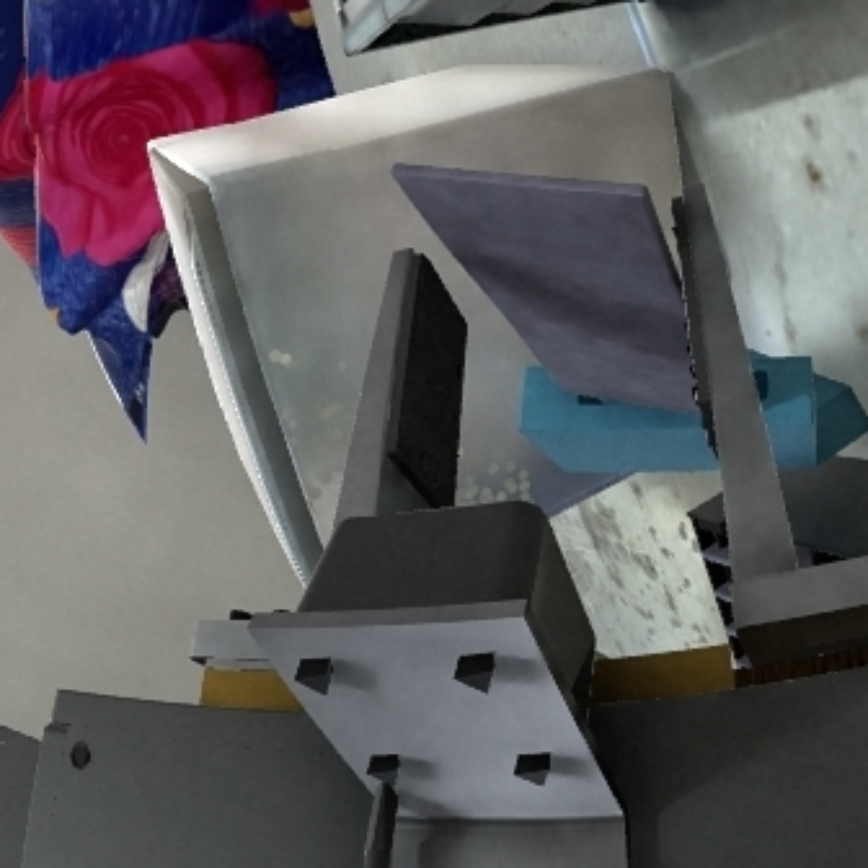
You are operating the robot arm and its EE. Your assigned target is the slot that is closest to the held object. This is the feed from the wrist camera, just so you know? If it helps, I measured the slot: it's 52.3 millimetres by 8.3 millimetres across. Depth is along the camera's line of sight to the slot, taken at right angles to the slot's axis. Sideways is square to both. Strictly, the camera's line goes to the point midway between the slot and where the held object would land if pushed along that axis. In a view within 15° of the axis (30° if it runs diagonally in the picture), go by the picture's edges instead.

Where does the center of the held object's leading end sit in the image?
(644, 402)

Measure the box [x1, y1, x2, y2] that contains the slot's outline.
[576, 370, 768, 404]

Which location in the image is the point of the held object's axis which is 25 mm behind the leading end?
(623, 368)

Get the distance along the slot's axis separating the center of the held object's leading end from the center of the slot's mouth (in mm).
2

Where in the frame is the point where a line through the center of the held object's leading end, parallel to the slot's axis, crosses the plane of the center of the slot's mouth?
(645, 404)

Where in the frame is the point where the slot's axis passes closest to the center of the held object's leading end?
(670, 386)

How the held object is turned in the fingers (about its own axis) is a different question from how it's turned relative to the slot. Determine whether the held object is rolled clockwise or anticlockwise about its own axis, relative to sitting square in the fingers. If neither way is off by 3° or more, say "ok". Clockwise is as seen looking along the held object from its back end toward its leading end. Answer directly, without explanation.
clockwise

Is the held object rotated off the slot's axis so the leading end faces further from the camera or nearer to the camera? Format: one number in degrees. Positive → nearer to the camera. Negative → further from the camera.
0.9

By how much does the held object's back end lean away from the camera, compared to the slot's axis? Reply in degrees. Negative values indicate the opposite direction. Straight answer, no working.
0.9

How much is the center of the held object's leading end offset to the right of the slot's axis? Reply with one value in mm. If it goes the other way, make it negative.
-8

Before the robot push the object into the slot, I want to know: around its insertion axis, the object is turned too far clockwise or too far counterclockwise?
Too far clockwise

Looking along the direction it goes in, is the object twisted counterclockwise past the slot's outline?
No.
